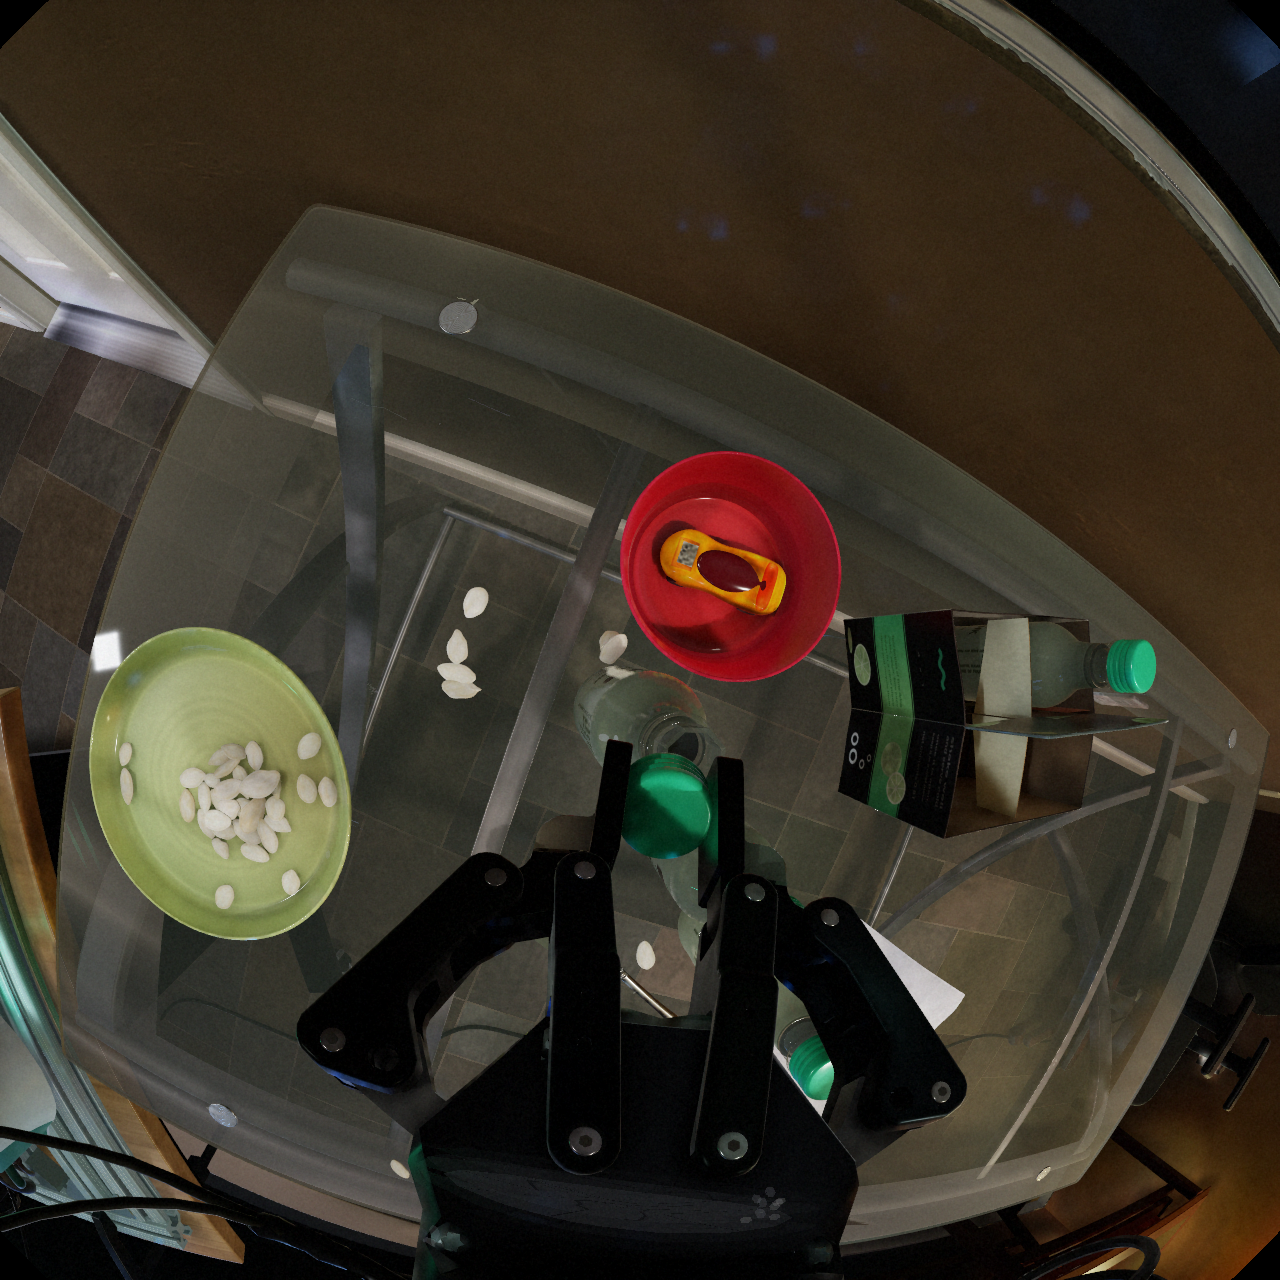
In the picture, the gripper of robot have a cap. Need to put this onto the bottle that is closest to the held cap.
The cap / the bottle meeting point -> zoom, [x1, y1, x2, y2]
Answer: [510, 660, 770, 920]
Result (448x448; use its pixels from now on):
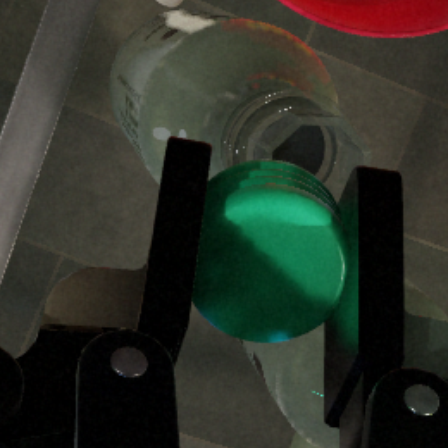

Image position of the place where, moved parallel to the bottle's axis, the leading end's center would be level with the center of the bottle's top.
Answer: [254, 222]

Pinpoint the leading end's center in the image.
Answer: [263, 231]

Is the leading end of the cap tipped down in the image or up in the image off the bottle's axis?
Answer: up

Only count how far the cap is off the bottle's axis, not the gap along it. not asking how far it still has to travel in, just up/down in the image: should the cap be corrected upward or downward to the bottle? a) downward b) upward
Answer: b

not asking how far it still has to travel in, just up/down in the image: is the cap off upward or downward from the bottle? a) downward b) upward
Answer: a

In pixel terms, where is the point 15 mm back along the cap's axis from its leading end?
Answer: [268, 267]

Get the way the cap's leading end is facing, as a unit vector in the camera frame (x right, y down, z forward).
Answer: [-0.02, -0.13, 0.99]

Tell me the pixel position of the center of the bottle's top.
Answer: [317, 172]

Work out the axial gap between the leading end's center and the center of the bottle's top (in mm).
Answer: 6.4 mm

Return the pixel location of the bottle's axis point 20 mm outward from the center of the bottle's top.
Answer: [352, 194]
